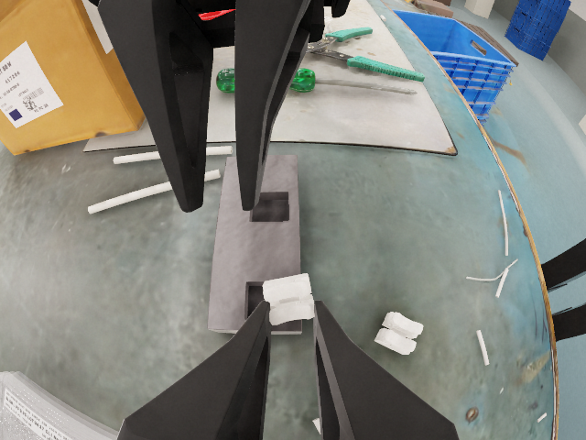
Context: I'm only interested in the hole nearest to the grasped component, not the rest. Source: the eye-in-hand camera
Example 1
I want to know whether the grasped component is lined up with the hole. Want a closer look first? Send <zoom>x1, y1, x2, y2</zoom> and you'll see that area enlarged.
<zoom>220, 230, 360, 370</zoom>
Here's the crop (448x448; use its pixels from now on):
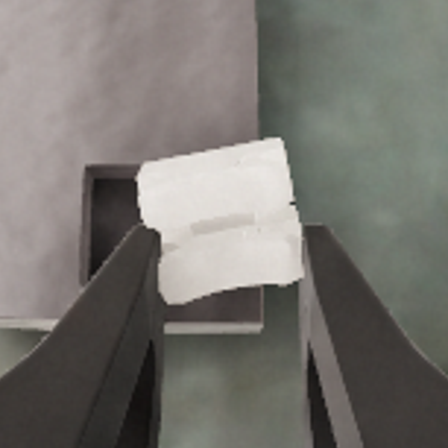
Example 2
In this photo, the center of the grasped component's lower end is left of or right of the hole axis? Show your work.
Bottom at [224, 208], hole at [151, 225]
Gap along the axis ≈ 7.3 mm
Pushed straight in, it lands at [225, 218]
Its miss has a component of 73.2 px right
Scale that way ≈ 6.86 px/mm
Offset = 73.2 / 6.86 = 10.7 mm
So: Right
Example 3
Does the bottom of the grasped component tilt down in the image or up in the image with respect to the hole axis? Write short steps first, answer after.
Bottom at [224, 208]
10 mm back along its center line: [222, 228]
If it were straight, that would be at [223, 192]
The difference has a component of 34.6 px down in the image
At about 7.65 px/mm, that's 34.6 / 7.65 = 4.5 mm
Its upper end leans asin(4.5 / 10) = 27° that way, so its bottom points up in the image
So: Up
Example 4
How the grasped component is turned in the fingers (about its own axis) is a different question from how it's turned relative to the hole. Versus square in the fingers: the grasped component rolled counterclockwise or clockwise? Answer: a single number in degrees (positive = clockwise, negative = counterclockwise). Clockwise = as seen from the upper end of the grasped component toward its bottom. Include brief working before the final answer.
Across its bottom, its midline runs from [156, 220] to [293, 195]
Square in the fingers, that would run from [154, 208] to [294, 208]
So it's rolled about 11° counterclockwise
So: -11
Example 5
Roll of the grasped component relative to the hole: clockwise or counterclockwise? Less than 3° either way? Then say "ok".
Counterclockwise
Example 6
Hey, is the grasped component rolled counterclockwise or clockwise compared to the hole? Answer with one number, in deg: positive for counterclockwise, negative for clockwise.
11
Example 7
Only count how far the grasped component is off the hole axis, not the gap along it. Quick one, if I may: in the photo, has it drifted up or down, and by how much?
Up, 1.2 mm
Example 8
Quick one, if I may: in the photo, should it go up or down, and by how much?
Down, 1.2 mm
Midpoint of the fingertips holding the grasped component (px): [231, 259]
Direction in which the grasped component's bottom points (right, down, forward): [0.02, 0.02, 1.00]
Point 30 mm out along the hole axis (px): [127, 176]
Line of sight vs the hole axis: 12°
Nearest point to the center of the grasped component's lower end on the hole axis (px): [146, 215]
